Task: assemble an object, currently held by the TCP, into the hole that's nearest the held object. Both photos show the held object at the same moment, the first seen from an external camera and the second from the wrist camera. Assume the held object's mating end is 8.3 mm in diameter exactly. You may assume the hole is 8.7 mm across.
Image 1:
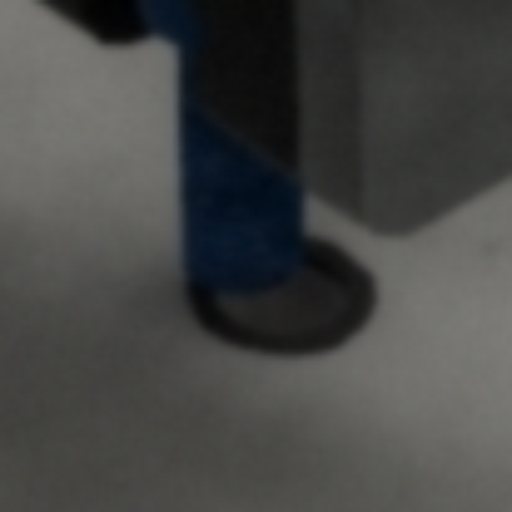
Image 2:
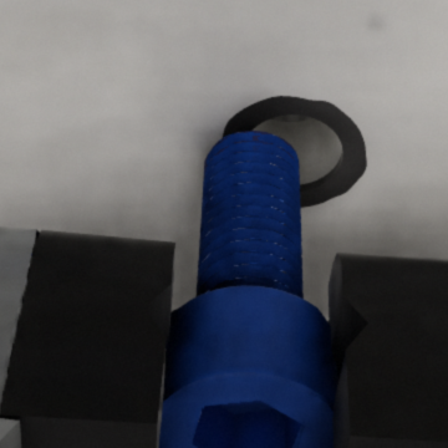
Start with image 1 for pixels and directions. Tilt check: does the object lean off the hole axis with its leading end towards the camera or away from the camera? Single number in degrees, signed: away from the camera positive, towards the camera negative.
0

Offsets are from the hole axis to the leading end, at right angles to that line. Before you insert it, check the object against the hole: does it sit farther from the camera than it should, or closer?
Farther

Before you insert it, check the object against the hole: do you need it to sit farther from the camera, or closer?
Closer

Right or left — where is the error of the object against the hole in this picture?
Left

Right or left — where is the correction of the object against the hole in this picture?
Right
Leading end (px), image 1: (242, 258)
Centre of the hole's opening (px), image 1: (280, 292)
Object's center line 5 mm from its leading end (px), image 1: (242, 200)
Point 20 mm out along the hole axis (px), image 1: (284, 44)
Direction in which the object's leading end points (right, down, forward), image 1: [0.07, 0.81, 0.58]
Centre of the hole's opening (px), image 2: (292, 154)
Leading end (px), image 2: (252, 163)
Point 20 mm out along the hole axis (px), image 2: (295, 328)
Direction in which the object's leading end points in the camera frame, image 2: [0.00, -0.60, 0.80]
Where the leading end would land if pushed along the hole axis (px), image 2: (252, 155)
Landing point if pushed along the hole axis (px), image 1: (242, 269)
